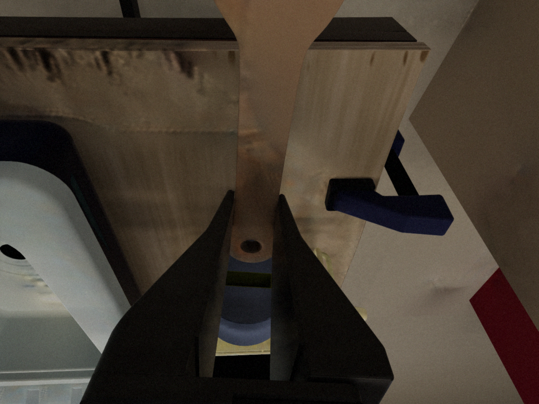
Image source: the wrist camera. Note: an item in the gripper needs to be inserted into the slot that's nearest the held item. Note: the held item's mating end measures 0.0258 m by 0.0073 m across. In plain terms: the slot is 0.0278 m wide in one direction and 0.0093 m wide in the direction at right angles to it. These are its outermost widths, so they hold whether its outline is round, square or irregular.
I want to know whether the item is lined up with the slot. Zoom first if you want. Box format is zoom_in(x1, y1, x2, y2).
zoom_in(120, 110, 370, 360)
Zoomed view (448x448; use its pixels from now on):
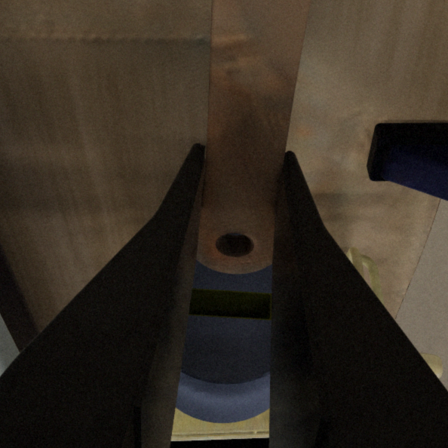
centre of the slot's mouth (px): x=227, y=303
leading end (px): x=232, y=264
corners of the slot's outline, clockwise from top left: x=186, y=288, x=270, y=294, x=270, y=319, x=183, y=313
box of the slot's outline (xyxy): [183, 288, 270, 319]
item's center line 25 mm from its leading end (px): x=239, y=204
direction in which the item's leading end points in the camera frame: [-0.11, 0.72, 0.69]
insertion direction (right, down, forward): [-0.09, 0.71, 0.70]
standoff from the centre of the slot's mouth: 30.4 mm
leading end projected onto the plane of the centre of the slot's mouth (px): x=227, y=320
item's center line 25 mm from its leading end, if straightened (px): x=237, y=205

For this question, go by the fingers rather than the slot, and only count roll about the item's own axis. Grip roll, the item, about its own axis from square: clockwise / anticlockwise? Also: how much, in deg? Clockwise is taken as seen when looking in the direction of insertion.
0°

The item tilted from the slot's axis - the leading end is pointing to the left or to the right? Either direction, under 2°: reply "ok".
ok

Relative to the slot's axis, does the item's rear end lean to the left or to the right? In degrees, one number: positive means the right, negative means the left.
1

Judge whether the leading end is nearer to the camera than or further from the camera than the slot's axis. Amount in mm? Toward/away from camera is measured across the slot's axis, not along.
6.2 mm nearer

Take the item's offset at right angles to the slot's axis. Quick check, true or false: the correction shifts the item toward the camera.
False

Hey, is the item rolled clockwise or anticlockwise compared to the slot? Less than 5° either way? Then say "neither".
neither

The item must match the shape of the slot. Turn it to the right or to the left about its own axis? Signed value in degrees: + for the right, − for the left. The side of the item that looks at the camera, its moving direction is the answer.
0

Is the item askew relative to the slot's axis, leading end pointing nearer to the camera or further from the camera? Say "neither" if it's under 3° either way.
neither

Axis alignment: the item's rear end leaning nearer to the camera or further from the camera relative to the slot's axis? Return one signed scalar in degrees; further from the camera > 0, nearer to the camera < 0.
1
